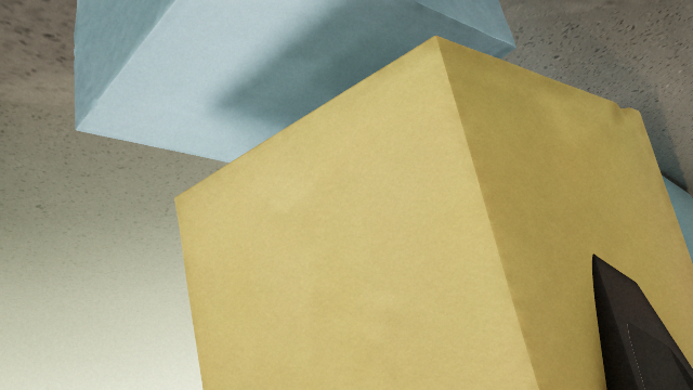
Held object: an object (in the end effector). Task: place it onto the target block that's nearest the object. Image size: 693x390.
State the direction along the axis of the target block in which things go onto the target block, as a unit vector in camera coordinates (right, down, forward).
[-0.19, -0.88, 0.43]

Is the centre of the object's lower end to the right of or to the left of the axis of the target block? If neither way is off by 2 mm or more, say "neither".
right

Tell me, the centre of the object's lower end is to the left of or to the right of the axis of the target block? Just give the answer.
right

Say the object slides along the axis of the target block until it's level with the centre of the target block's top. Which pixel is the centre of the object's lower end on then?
[386, 62]

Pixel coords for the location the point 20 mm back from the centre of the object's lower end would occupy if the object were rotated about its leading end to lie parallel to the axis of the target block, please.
[439, 256]

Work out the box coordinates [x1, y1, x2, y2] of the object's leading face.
[173, 29, 640, 216]

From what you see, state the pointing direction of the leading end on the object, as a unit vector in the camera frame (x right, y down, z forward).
[-0.19, -0.94, 0.29]

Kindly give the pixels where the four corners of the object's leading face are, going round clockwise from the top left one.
[173, 197], [434, 29], [640, 110], [399, 216]

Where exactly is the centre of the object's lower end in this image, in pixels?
[410, 152]

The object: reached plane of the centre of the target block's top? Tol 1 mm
no

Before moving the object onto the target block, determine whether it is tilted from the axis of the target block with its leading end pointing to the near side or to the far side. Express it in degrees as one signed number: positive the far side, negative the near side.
-8

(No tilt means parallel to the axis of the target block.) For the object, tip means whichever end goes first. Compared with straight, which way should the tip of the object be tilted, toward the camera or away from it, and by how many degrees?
Away from the camera, 8°

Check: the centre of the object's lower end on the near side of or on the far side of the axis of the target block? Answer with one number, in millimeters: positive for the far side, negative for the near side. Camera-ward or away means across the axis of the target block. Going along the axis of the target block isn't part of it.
-1.8

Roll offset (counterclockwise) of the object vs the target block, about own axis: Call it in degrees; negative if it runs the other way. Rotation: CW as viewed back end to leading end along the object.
-2

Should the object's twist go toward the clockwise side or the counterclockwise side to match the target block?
counterclockwise

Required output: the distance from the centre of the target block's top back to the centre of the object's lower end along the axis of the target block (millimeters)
20.1 mm

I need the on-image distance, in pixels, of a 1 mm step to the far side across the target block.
3.0

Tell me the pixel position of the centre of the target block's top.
[298, 88]
